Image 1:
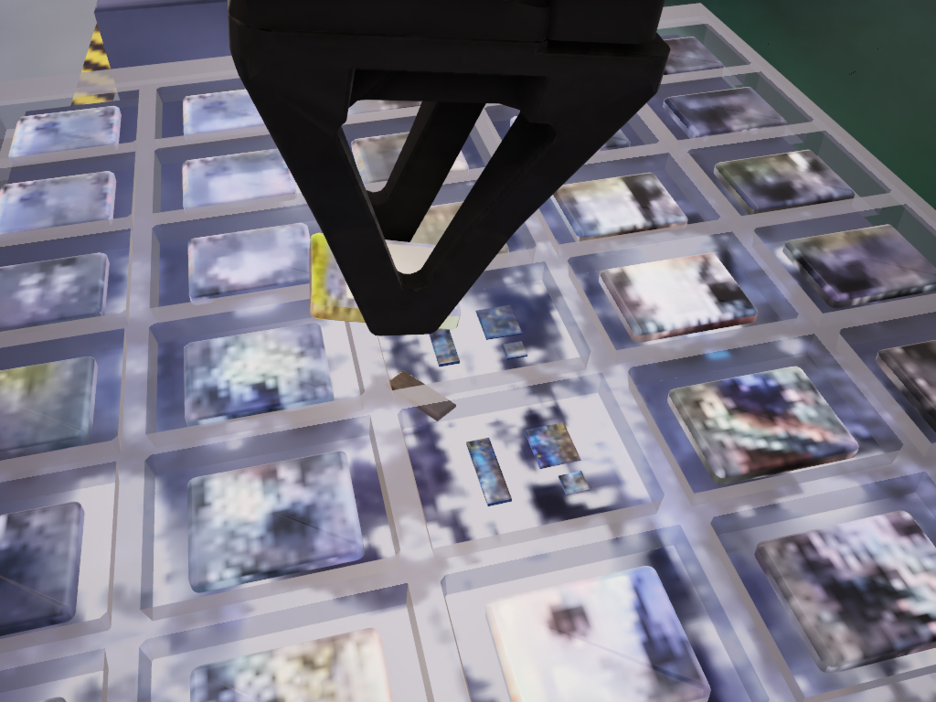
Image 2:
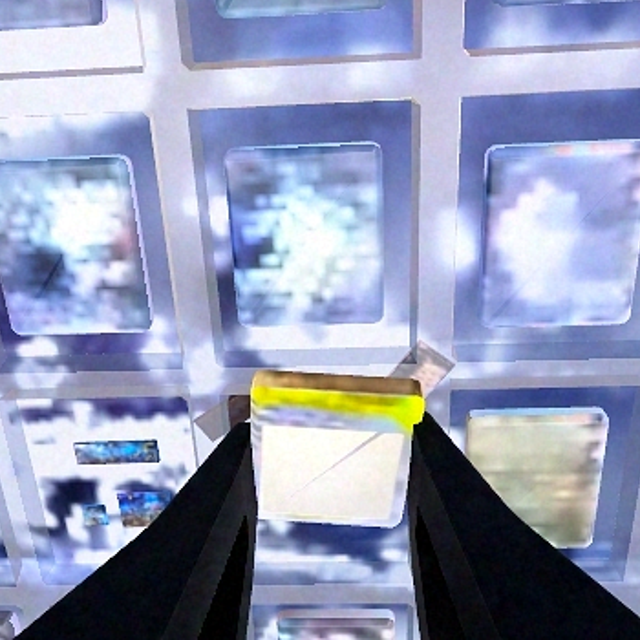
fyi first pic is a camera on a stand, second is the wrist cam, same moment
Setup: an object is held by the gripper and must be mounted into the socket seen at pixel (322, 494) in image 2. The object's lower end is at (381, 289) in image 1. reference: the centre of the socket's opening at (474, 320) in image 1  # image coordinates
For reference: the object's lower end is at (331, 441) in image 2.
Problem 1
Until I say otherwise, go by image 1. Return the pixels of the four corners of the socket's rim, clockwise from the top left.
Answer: (365, 289), (545, 261), (593, 354), (390, 390)
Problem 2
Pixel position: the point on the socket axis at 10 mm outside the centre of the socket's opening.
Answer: (473, 287)
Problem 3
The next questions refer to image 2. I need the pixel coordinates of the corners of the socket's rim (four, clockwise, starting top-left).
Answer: (218, 394), (417, 390), (414, 583), (239, 584)
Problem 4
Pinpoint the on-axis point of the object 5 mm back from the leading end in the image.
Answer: (331, 465)
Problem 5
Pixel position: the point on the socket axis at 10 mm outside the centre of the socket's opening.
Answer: (321, 531)
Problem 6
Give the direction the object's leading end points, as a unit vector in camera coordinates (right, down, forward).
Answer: [0.04, -0.57, 0.82]
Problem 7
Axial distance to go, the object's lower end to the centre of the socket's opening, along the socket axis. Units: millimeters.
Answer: 11.7 mm
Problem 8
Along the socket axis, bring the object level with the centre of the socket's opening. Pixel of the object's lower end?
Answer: (331, 402)
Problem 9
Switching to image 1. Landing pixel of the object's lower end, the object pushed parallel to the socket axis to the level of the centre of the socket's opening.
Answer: (385, 328)
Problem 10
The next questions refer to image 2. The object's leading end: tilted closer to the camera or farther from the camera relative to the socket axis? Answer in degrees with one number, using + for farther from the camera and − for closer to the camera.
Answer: -13
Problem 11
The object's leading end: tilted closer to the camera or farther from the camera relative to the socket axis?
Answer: closer
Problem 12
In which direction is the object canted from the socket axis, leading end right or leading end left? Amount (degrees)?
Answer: 0°
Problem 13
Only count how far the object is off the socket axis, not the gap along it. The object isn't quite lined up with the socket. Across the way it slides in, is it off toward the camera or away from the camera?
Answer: toward
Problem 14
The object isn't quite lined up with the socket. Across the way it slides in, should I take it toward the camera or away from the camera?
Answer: away
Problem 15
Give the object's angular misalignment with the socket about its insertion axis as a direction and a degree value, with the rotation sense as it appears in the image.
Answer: clockwise 6 deg
